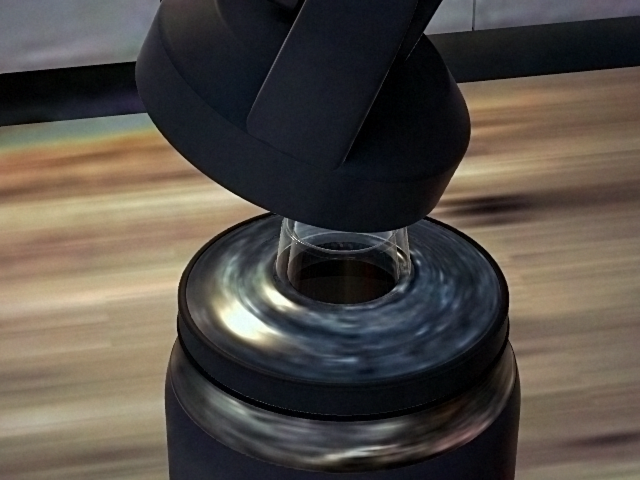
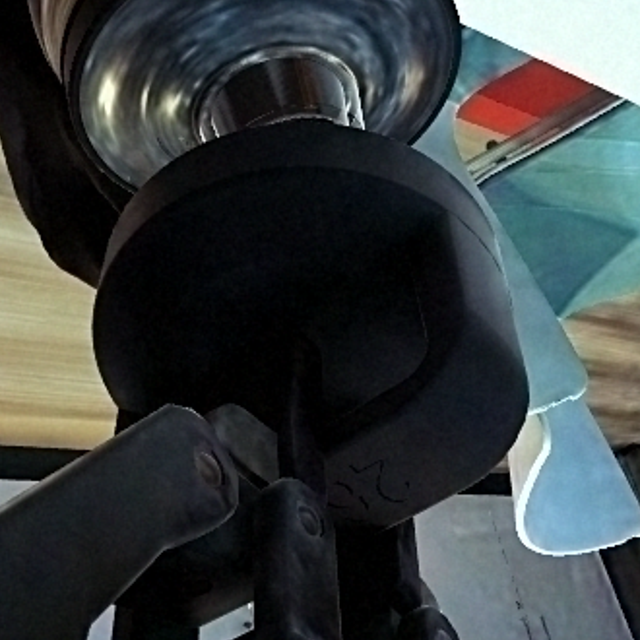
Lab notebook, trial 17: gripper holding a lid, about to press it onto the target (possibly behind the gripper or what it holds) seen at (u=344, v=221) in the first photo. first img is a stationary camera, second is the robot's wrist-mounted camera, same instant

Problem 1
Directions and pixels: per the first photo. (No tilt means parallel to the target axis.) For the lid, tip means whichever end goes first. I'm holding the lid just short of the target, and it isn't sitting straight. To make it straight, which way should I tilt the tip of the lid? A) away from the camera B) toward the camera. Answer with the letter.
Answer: B
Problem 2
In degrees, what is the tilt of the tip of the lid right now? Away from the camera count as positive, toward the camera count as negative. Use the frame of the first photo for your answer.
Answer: +5°
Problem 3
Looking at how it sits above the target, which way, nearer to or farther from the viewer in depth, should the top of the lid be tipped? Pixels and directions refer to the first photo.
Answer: Away from the viewer
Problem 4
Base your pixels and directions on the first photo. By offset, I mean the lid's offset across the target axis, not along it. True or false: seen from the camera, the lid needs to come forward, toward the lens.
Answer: True
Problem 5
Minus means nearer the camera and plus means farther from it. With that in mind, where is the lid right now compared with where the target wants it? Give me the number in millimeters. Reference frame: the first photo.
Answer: +14 mm
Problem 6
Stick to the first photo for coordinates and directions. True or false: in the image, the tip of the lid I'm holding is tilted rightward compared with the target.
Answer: False
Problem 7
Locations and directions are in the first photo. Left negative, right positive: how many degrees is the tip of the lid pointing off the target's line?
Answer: -23°
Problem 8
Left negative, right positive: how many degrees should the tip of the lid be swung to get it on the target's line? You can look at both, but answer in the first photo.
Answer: 23°
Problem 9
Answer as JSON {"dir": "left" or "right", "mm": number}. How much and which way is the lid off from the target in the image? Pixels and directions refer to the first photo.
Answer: {"dir": "left", "mm": 12}
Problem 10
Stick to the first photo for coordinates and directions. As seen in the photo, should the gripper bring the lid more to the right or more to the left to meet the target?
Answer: It should bring it more to the right.
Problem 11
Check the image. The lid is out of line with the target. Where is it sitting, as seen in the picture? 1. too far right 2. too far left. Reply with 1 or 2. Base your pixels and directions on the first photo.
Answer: 2
